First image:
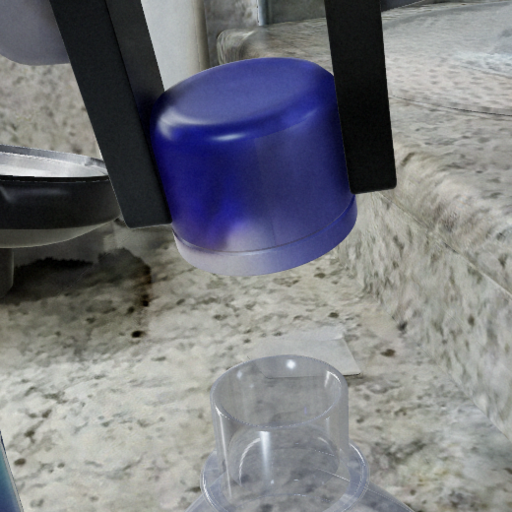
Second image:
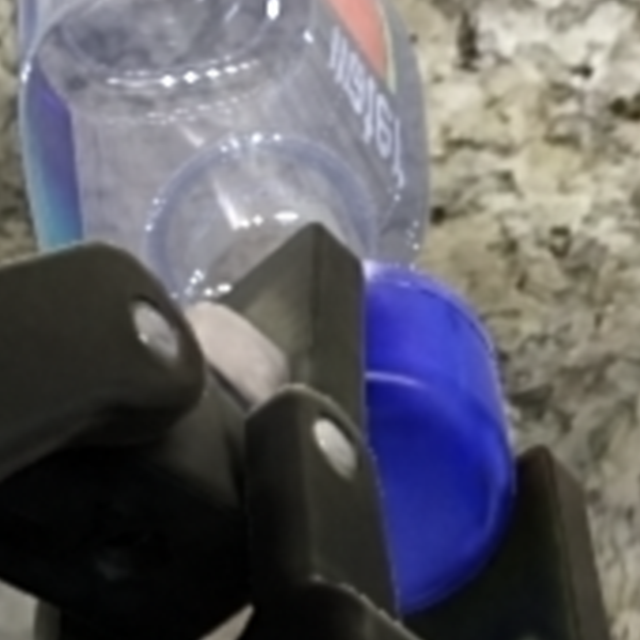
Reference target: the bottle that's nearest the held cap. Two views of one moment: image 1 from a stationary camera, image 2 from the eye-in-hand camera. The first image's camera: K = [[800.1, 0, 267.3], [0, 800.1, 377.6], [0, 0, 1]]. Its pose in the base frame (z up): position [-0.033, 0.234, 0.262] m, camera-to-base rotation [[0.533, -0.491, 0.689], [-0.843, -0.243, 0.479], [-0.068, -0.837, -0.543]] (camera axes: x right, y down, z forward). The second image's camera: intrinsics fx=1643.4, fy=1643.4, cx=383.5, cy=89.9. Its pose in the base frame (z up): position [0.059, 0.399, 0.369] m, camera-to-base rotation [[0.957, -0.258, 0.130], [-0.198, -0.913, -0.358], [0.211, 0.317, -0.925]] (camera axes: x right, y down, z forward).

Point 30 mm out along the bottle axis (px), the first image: (267, 236)
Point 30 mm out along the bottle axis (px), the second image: (324, 424)
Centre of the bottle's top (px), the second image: (282, 305)
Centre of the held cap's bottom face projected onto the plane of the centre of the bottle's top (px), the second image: (313, 272)
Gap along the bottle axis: 30 mm

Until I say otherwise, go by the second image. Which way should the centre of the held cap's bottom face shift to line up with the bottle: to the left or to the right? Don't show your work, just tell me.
Left

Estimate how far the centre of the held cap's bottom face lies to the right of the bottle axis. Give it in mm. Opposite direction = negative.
5
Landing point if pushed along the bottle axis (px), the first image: (277, 373)
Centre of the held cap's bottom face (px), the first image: (266, 224)
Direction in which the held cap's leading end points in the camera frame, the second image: [-0.04, -0.34, 0.94]
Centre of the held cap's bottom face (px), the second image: (359, 385)
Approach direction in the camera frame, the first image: [0.07, 0.84, 0.54]
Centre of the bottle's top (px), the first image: (278, 390)

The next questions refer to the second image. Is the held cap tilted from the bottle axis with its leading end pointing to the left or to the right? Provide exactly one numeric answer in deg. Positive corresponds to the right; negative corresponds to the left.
10

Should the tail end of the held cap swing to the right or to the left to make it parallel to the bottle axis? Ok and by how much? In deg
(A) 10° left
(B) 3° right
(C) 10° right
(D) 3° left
C
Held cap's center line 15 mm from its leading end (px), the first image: (249, 141)

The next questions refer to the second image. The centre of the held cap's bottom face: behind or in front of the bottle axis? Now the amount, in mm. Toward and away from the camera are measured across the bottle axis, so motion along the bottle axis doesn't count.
In front, 3 mm

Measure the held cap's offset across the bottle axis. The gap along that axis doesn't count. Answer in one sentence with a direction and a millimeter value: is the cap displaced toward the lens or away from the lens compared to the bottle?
It is displaced 3 mm toward the lens.
